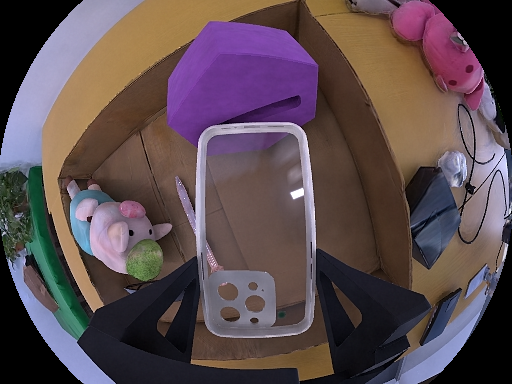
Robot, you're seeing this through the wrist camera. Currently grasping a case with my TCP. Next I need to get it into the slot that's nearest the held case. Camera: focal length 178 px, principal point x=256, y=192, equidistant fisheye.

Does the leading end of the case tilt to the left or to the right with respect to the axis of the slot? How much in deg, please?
Right, 14°
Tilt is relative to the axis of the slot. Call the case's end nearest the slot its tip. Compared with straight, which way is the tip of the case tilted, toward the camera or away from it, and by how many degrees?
Toward the camera, 4°
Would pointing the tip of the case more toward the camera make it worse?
Yes
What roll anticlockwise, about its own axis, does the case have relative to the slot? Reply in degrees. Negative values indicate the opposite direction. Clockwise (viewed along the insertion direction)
-13
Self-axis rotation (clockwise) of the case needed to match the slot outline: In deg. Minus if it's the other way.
-13
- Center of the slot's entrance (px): x=251, y=116
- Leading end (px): x=251, y=124
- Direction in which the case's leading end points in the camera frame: [-0.04, -0.99, 0.15]
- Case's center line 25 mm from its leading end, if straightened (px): x=261, y=153
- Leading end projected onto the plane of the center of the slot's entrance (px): x=248, y=114
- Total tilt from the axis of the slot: 15°
